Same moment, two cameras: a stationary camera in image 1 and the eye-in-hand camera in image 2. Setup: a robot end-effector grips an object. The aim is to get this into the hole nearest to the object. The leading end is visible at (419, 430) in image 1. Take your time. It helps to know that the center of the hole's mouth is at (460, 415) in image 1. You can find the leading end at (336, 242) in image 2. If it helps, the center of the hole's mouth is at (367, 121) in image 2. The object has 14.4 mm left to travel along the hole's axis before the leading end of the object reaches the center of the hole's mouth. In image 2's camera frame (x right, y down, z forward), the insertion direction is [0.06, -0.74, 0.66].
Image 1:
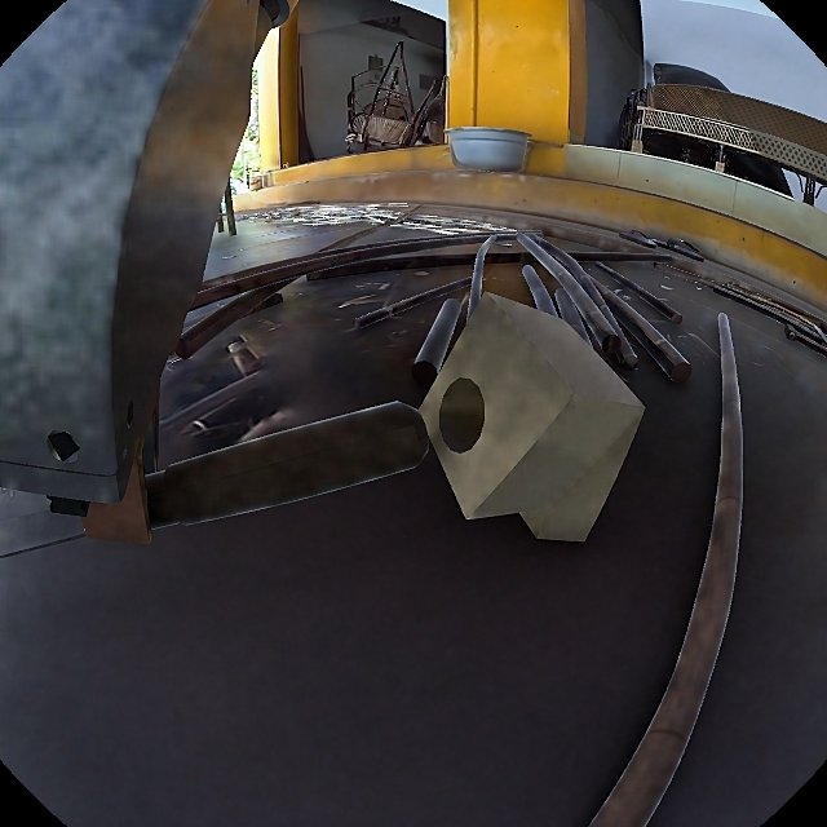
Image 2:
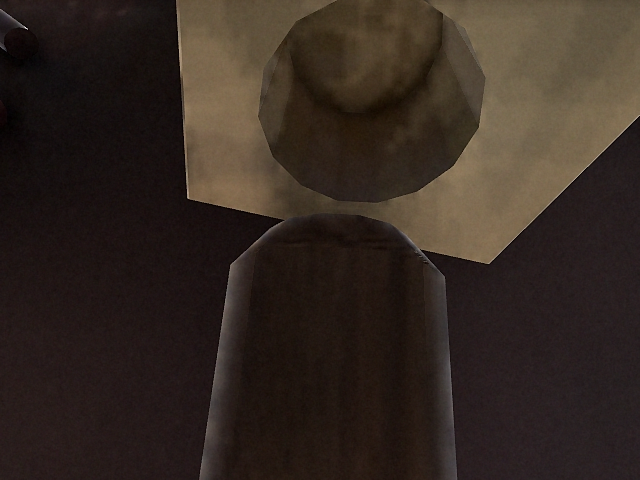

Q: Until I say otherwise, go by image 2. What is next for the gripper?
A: Swing the object's tail end 21° toward the viewer, pivoting on its leading end. Move the object 4 mm to the right and 11 mm toward the viewer. Then guide it straight in.
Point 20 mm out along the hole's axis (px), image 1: (419, 411)
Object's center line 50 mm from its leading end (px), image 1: (303, 462)
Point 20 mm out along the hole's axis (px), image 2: (372, 216)
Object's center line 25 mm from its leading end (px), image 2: (328, 438)
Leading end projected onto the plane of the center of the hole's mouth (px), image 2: (339, 179)
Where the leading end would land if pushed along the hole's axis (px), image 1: (447, 432)
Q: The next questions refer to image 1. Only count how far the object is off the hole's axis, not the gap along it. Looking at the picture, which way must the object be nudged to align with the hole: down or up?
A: Up
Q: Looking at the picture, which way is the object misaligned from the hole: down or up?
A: Down
